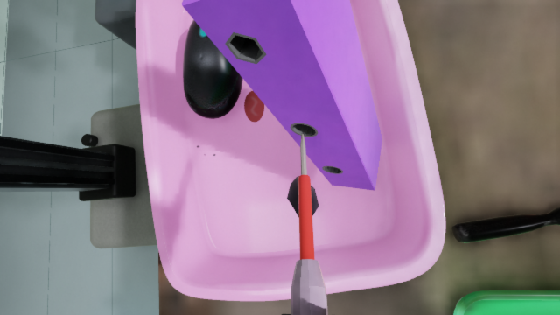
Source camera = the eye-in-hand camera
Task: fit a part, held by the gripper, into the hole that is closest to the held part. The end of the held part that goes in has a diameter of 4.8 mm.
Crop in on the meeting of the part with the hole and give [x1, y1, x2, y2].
[230, 120, 330, 220]
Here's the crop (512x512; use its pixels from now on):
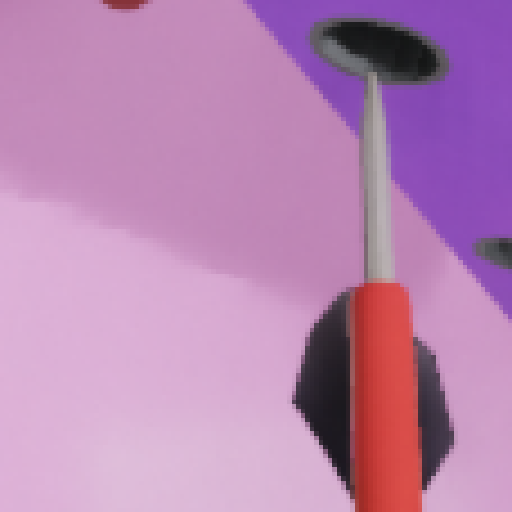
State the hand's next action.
Tilt the part's rear end 13 degrees left and 16 degrees away from the camera, pivoting on its leading end. Move the part 3 mm toward the camera. Then slide it straight in.
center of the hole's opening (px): (378, 52)
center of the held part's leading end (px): (371, 75)
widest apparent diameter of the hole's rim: 122 px
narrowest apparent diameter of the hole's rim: 53 px
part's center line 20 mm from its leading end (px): (379, 273)
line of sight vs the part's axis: 50 degrees
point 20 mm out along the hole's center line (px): (322, 273)
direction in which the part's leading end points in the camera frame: [0.02, -0.82, 0.57]
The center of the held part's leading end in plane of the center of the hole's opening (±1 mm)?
yes
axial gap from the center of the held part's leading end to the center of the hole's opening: 1 mm
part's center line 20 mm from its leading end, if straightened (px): (316, 292)
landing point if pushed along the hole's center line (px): (373, 68)
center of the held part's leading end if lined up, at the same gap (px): (376, 60)
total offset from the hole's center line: 3 mm
